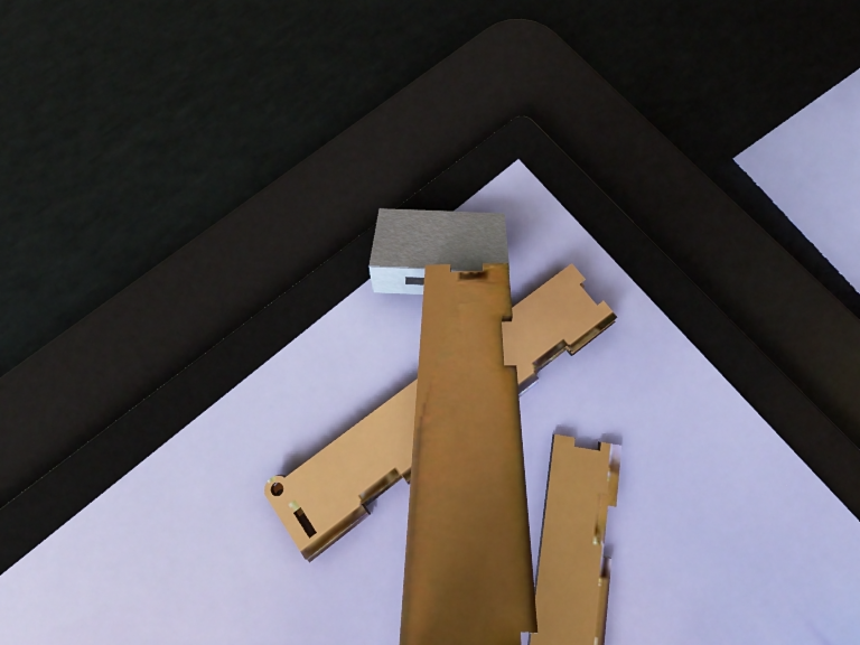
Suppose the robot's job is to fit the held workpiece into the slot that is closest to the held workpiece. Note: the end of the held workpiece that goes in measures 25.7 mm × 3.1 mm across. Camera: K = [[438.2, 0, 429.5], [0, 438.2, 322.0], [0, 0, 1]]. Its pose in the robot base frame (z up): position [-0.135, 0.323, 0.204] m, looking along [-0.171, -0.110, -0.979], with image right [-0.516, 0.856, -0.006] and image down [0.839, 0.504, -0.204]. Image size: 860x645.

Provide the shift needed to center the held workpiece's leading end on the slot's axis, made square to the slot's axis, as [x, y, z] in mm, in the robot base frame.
[7.0, -3.6, -9.3]

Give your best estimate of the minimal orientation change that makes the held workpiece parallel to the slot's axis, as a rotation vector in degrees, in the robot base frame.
[1, -2, 0]

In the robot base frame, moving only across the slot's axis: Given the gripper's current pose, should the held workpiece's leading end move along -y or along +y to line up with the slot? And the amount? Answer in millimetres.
-y, 3.6 mm

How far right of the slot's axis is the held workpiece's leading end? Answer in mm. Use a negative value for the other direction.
7.0

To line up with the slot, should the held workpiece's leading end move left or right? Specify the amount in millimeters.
Left, 7.0 mm

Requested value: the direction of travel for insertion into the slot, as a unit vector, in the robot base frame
[-0.79, -0.43, -0.43]

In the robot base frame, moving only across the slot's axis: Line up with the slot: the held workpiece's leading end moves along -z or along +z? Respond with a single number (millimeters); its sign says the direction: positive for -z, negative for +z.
9.3

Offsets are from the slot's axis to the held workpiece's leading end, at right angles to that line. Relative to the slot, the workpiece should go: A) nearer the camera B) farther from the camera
B

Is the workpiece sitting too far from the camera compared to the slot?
No

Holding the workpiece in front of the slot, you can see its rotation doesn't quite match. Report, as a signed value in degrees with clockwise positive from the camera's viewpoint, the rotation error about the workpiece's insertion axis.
-6 degrees

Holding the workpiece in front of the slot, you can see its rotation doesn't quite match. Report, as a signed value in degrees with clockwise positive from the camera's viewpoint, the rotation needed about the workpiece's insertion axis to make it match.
+6 degrees

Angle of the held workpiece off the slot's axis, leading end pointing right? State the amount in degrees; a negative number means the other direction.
0

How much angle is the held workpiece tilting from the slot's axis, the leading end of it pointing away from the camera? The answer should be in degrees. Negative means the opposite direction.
-2

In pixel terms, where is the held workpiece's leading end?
(466, 267)

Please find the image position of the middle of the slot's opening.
(444, 282)

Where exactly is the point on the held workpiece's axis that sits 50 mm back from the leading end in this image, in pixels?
(467, 417)

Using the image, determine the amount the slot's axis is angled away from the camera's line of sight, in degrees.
47 degrees

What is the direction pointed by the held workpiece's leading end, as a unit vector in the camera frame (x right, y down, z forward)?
[0.05, -0.82, 0.58]

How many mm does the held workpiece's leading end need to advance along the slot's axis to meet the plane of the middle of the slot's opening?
2.7 mm

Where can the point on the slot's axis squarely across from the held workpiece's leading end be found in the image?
(444, 288)

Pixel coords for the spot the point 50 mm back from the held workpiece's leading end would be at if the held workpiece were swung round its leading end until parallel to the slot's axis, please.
(467, 414)

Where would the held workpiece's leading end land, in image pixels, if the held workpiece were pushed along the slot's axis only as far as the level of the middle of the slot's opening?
(466, 261)
